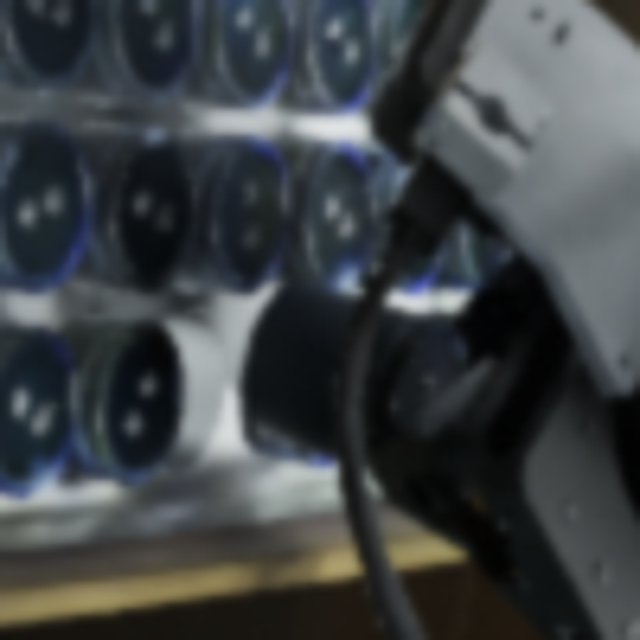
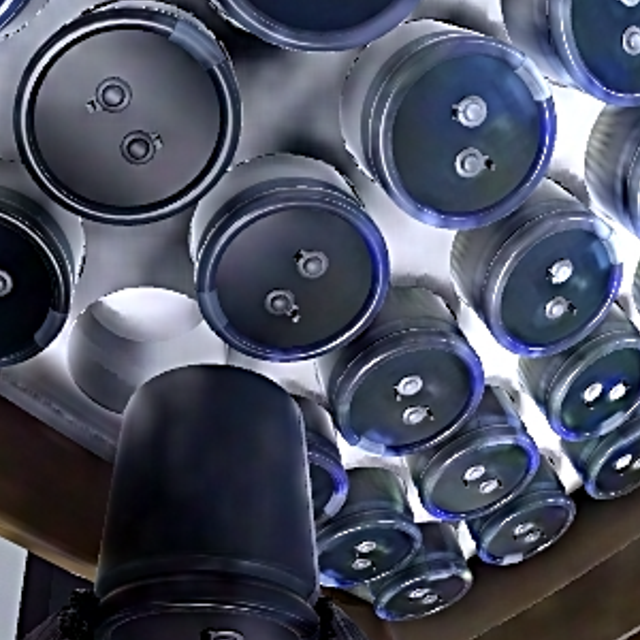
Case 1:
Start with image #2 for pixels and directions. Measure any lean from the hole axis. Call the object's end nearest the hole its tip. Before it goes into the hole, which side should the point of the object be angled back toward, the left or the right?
It should be angled back toward the left.
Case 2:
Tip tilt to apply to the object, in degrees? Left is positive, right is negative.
+5°
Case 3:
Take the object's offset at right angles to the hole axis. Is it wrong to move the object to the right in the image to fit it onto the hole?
Yes
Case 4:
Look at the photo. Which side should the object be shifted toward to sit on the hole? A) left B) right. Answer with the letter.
A
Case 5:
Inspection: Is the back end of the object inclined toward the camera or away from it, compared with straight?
The back end is inclined 3° away from the camera.
